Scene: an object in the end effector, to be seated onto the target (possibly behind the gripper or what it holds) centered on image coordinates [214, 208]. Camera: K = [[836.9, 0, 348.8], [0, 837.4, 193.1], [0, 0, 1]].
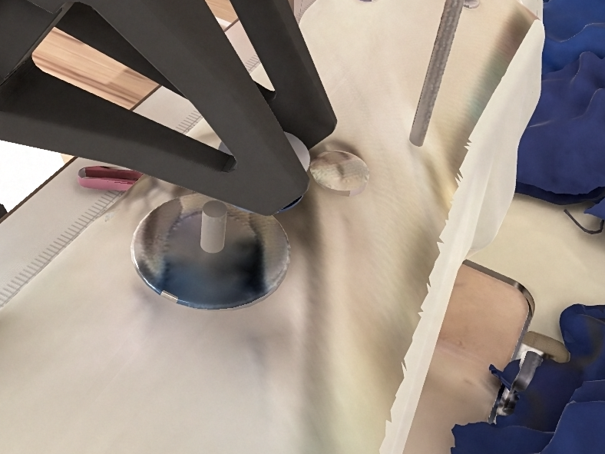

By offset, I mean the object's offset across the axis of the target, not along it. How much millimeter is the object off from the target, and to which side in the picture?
10.0 mm to the right
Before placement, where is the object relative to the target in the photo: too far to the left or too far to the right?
It's too far to the right.
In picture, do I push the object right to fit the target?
No
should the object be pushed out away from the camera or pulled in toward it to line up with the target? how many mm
pulled in toward the camera, 6.7 mm
